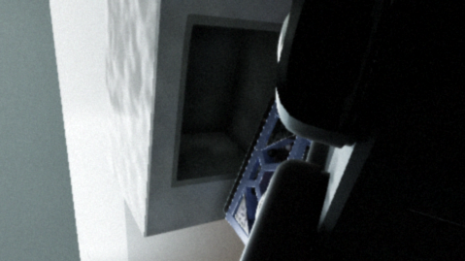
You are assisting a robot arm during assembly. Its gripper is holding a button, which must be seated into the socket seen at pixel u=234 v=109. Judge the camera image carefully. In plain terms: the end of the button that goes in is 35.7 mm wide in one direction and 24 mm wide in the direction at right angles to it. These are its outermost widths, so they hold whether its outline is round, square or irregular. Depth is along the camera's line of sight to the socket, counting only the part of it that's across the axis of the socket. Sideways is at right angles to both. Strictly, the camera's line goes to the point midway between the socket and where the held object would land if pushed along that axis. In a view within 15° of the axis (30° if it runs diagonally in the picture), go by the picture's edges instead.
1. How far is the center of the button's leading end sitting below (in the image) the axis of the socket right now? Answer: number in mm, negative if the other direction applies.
2.5
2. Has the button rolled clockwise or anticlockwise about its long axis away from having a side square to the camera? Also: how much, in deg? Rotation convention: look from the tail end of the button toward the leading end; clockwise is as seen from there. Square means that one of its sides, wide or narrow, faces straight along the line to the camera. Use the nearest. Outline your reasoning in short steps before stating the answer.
Across its leading end, its midline runs from [251, 210] to [302, 101]
Square to the camera, that would run from [233, 205] to [318, 112]
So it's rolled about 26° anticlockwise
Answer: 26 degrees anticlockwise
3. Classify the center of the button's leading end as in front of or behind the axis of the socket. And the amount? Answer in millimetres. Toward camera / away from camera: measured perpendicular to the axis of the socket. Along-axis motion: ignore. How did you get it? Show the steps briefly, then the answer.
Leading end at [275, 159], socket at [234, 109]
Gap along the axis ≈ 1.0 mm
Pushed straight in, it lands at [273, 157]
Its miss has a component of 61.1 px away from the viewer
Scale that way ≈ 2.86 px/mm
Offset = 61.1 / 2.86 = 21.4 mm
Answer: 21.4 mm behind
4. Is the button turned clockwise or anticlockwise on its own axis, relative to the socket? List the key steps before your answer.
Across its leading end, its midline runs from [251, 210] to [302, 101]
Matched to the socket, that would run from [262, 209] to [291, 100]
So it's rolled about 13° clockwise
Answer: Clockwise
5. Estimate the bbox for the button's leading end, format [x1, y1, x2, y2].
[220, 92, 329, 210]
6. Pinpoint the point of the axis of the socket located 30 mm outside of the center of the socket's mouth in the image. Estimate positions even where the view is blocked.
[314, 179]
